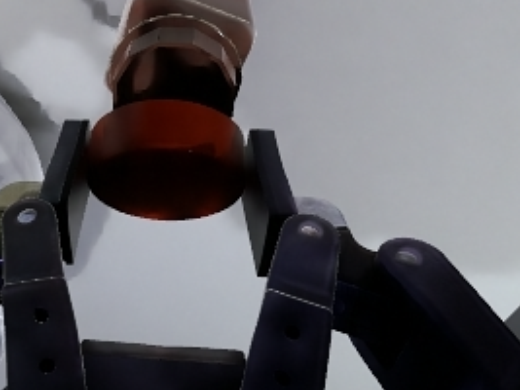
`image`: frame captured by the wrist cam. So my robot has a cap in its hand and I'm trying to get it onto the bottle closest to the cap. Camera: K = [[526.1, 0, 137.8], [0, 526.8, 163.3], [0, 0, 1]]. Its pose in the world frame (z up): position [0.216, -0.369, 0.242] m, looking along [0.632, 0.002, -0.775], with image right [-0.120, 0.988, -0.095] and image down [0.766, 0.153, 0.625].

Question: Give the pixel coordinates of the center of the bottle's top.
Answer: (173, 99)

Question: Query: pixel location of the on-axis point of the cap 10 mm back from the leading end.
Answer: (165, 175)

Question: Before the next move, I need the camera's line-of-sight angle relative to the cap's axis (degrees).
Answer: 57°

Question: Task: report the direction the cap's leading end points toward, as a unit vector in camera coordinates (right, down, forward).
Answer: [0.07, -0.86, 0.51]

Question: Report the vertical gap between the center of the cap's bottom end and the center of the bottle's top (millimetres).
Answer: 15.2 mm

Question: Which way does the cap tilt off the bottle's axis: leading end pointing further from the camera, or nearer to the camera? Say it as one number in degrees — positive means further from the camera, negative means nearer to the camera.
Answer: -20

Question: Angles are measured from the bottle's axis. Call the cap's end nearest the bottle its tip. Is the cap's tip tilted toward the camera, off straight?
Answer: Yes.

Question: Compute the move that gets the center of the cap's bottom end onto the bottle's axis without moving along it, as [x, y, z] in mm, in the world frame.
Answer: [-5.8, 0.1, 0.0]

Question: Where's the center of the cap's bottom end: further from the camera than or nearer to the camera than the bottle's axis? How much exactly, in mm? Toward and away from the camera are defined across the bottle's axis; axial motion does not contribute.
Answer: Further, 5.8 mm

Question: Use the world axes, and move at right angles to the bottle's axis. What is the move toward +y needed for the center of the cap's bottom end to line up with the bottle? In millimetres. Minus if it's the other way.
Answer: 0.1

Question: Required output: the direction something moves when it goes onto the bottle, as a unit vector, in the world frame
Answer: [0.00, 0.00, -1.00]

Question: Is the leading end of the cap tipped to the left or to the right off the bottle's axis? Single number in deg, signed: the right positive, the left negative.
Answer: -2

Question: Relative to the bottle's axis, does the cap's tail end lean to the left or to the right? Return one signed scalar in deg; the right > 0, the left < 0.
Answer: 2
